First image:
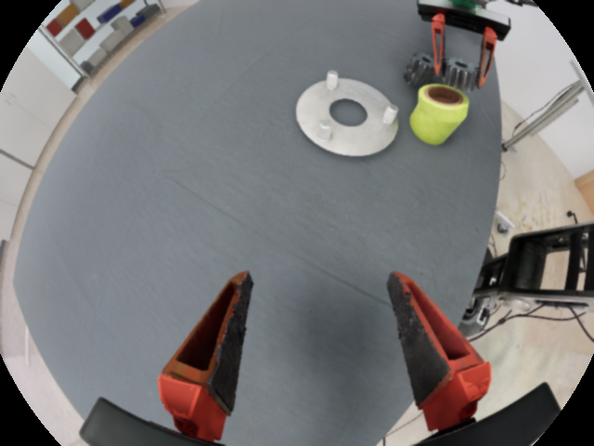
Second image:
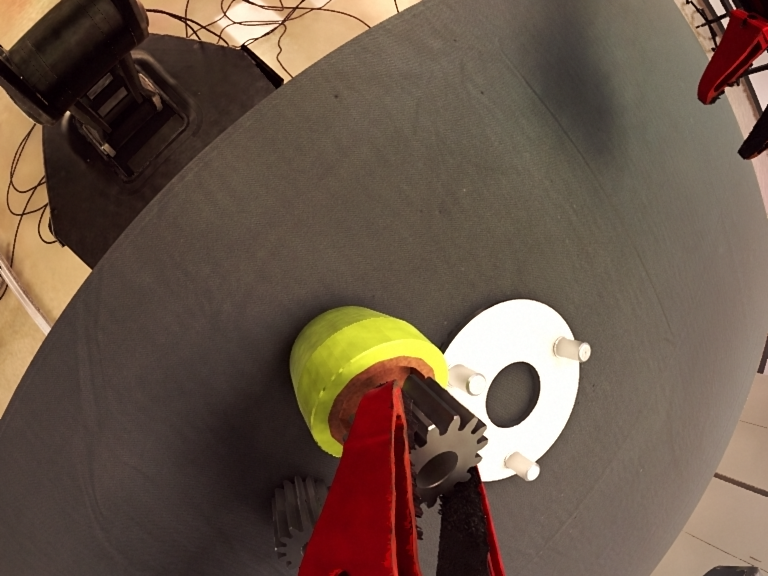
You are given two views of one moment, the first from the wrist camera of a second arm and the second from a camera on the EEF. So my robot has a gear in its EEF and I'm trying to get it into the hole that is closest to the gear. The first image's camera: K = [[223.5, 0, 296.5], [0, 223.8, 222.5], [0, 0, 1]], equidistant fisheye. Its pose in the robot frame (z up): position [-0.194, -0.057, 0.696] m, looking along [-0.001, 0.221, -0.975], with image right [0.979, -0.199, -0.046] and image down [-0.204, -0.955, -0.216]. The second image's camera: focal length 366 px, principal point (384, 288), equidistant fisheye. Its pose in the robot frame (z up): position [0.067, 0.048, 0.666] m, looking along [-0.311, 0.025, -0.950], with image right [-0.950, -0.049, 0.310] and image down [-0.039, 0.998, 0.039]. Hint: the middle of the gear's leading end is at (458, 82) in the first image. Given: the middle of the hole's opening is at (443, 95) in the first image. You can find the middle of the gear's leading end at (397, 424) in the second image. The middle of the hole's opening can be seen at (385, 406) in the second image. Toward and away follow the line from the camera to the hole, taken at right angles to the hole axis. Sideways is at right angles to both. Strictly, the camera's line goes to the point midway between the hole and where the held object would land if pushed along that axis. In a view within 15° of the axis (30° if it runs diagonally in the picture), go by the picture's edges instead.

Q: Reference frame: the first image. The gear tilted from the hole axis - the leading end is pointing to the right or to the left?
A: Left
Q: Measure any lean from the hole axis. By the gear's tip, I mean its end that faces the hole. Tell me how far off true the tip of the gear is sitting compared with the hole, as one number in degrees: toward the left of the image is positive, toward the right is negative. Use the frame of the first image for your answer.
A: 4°
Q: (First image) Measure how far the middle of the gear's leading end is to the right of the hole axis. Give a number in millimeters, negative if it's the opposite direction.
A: 18
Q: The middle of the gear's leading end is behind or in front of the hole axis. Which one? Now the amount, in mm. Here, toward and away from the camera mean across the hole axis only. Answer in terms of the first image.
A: 3 mm in front
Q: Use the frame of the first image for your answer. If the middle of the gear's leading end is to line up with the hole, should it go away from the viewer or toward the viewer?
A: Away
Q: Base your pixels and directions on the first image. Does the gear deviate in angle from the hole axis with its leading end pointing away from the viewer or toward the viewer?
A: Away
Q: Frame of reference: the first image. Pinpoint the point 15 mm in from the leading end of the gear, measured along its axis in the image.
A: (460, 72)
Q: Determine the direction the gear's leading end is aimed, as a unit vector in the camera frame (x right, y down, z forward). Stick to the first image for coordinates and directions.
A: [0.29, 0.42, 0.86]
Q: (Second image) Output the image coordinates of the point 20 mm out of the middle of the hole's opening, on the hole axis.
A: (409, 437)
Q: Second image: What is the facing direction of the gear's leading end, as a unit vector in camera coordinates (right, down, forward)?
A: [-0.47, -0.32, 0.83]
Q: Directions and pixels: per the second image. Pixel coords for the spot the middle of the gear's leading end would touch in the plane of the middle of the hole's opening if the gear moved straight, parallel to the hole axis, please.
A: (367, 385)
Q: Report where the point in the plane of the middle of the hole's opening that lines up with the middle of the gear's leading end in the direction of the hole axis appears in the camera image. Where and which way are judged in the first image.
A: (456, 99)
